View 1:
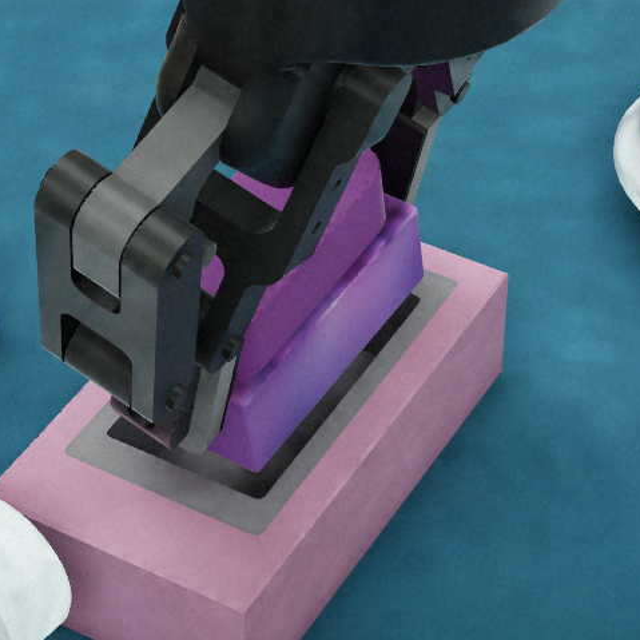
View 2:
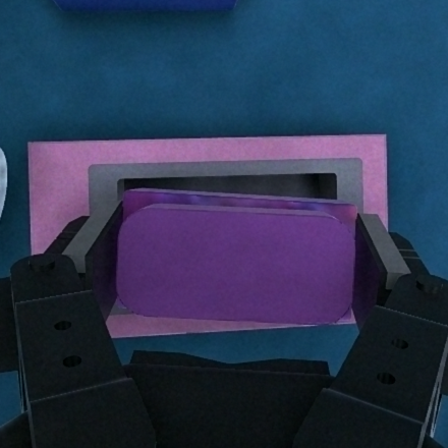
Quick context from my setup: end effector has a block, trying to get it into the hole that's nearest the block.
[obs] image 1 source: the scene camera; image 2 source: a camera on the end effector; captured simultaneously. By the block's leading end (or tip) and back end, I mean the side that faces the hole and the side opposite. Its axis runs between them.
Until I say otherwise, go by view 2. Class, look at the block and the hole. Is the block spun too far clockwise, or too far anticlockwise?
clockwise

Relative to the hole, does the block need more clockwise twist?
No.

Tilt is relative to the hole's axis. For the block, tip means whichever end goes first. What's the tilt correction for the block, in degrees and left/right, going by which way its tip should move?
7° left

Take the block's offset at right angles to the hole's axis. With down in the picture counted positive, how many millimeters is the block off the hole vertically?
2.4 mm

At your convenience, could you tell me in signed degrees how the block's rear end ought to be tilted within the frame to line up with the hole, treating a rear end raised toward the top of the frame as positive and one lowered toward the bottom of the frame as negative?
-2°

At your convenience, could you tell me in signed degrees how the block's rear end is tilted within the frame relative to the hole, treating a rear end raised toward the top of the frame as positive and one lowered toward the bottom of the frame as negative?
+2°

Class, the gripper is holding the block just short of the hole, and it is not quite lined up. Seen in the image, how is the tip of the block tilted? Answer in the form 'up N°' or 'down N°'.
down 2°

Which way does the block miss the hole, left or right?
right

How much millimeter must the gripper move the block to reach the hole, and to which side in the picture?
2.0 mm to the left
